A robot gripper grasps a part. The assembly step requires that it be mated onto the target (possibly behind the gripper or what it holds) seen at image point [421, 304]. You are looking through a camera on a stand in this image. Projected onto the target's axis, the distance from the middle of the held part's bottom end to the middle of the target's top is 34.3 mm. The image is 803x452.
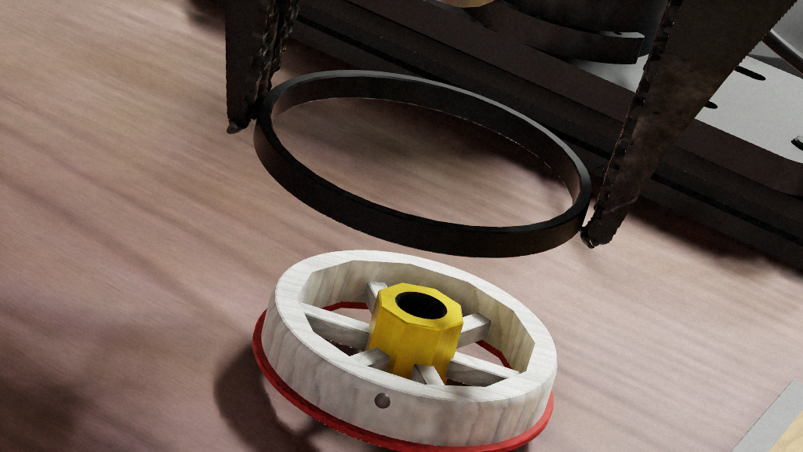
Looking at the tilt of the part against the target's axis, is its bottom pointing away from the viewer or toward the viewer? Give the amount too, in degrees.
1° away

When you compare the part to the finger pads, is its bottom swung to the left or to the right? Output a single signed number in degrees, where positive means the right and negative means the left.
0

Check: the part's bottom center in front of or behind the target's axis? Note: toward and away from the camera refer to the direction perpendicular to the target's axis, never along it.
In front

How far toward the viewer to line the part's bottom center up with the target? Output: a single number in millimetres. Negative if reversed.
-7

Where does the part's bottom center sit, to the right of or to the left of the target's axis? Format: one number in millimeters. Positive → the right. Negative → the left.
-8

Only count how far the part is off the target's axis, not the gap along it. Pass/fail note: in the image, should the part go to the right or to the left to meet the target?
To the right

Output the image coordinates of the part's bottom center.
(420, 170)

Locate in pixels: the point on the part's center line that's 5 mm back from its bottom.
(426, 149)

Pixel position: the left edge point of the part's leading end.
(256, 125)

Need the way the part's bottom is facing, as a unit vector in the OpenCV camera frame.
[-0.24, 0.86, 0.45]

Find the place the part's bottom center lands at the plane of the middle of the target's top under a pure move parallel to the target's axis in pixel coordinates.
(382, 310)

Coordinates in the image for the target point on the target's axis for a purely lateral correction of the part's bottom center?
(459, 167)
